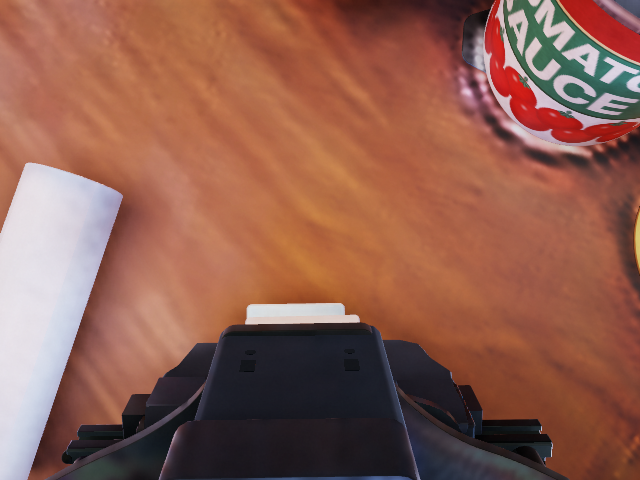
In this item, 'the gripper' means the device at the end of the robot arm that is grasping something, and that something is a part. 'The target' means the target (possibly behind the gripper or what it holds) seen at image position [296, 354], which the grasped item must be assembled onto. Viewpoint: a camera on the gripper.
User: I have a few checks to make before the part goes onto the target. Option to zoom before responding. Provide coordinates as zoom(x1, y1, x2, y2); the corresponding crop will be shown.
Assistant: zoom(180, 210, 430, 460)
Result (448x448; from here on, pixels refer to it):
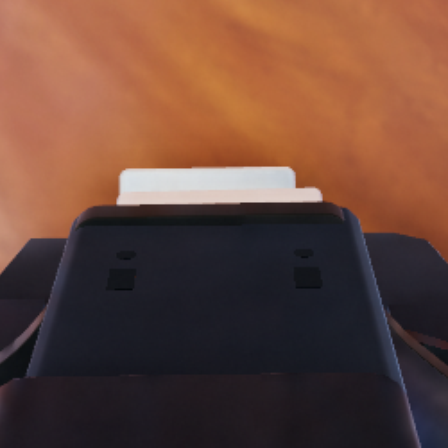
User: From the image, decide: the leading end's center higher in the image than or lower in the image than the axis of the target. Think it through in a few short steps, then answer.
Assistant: Leading end at (221, 277), target at (207, 258)
Gap along the axis ≈ 11.4 mm
Pushed straight on, it lands at (222, 273)
Its miss has a component of 15.5 px toward the bottom of the picture
Scale that way ≈ 6.11 px/mm
Offset = 15.5 / 6.11 = 2.5 mm
So: Lower
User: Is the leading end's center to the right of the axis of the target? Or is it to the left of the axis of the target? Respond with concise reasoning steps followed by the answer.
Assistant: Leading end at (221, 277), target at (207, 258)
Gap along the axis ≈ 11.4 mm
Pushed straight on, it lands at (222, 273)
Its miss has a component of 14.3 px to the right
Scale that way ≈ 6.02 px/mm
Offset = 14.3 / 6.02 = 2.4 mm
So: Right
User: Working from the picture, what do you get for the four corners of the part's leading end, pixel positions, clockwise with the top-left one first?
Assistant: (117, 190), (320, 186), (321, 360), (125, 365)
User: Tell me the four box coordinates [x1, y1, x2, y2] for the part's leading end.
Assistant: [117, 186, 321, 365]
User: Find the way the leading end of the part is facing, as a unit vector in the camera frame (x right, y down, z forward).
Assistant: [-0.02, -0.24, 0.97]
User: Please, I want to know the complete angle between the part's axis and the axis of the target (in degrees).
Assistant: 22°
